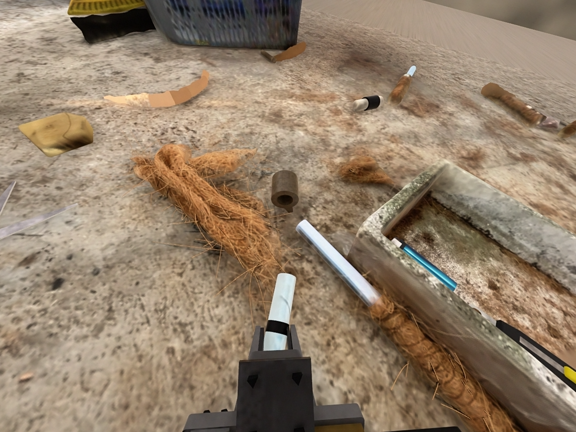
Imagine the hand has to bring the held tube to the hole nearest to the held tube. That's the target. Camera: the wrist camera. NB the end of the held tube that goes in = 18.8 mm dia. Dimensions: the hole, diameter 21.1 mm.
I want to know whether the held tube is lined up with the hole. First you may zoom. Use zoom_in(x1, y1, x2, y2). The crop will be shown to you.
zoom_in(150, 150, 410, 410)
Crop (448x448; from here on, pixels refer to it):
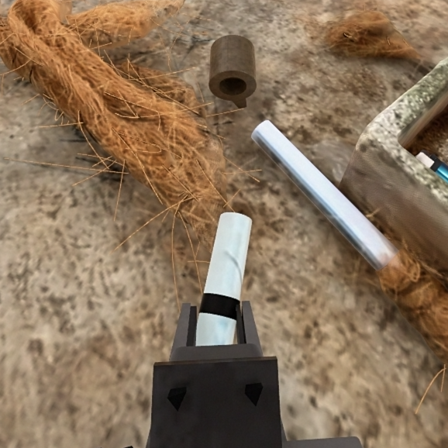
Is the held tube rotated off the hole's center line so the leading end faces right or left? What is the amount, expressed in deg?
11 degrees right
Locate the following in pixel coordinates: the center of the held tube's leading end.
(236, 218)
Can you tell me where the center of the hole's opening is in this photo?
(232, 86)
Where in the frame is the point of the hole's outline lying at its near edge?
(232, 77)
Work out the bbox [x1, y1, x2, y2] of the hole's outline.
[218, 77, 246, 95]
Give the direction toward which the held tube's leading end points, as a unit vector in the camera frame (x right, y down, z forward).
[0.18, -0.79, 0.58]
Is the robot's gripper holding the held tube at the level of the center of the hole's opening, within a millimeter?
No
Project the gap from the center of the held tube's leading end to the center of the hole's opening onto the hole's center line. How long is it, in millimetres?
100.1 mm
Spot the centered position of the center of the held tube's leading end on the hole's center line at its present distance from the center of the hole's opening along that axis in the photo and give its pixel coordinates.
(232, 218)
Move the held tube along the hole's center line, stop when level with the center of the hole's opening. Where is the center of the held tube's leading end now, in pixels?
(235, 86)
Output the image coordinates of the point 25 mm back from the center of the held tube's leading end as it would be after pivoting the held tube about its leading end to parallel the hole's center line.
(236, 264)
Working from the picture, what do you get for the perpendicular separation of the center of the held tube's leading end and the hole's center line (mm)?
2.0
